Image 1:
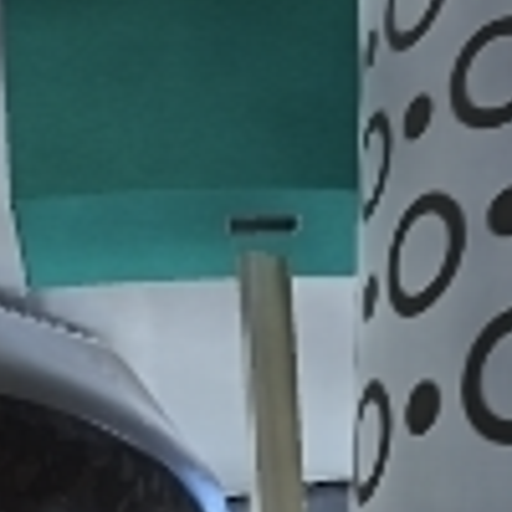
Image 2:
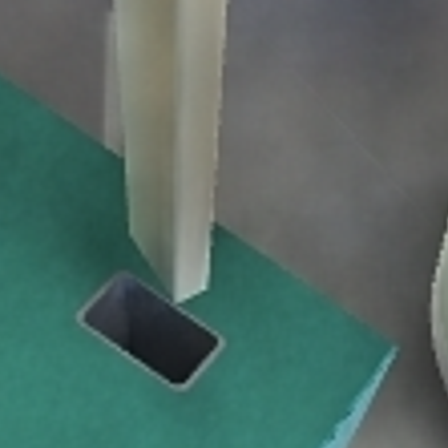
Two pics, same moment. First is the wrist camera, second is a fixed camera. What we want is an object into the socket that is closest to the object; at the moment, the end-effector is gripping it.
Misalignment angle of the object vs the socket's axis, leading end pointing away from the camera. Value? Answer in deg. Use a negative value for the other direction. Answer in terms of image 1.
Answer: 1
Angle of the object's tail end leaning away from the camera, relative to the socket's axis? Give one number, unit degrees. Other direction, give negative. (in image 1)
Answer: -1
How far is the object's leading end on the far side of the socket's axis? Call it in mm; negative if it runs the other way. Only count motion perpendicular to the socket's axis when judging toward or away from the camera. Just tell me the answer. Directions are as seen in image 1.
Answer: -3
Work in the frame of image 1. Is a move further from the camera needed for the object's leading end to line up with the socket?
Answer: yes
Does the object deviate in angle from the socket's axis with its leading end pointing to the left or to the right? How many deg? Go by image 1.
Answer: 1° right
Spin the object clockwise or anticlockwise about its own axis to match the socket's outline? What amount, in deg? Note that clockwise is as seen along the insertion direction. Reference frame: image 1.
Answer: 22° anticlockwise
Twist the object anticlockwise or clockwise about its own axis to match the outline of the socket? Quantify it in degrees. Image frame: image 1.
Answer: 22° anticlockwise
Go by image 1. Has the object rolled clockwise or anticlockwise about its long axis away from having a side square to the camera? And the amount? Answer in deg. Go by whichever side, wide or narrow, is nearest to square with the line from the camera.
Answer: Can't tell exactly from this view: probably between 40° clockwise and 5° anticlockwise. I'd look again from closer, or from another side.
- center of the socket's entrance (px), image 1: (263, 225)
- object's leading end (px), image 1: (263, 257)
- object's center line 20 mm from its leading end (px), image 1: (271, 383)
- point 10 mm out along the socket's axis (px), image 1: (268, 284)
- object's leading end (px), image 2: (168, 258)
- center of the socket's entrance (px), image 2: (151, 329)
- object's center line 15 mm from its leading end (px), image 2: (169, 141)
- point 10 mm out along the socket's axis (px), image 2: (150, 273)
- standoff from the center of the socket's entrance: 7 mm
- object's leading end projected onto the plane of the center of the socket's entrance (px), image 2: (167, 298)
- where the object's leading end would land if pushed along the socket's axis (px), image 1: (259, 216)
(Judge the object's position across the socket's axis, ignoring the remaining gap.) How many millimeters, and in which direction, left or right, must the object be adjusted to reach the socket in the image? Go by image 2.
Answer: 1 mm, left
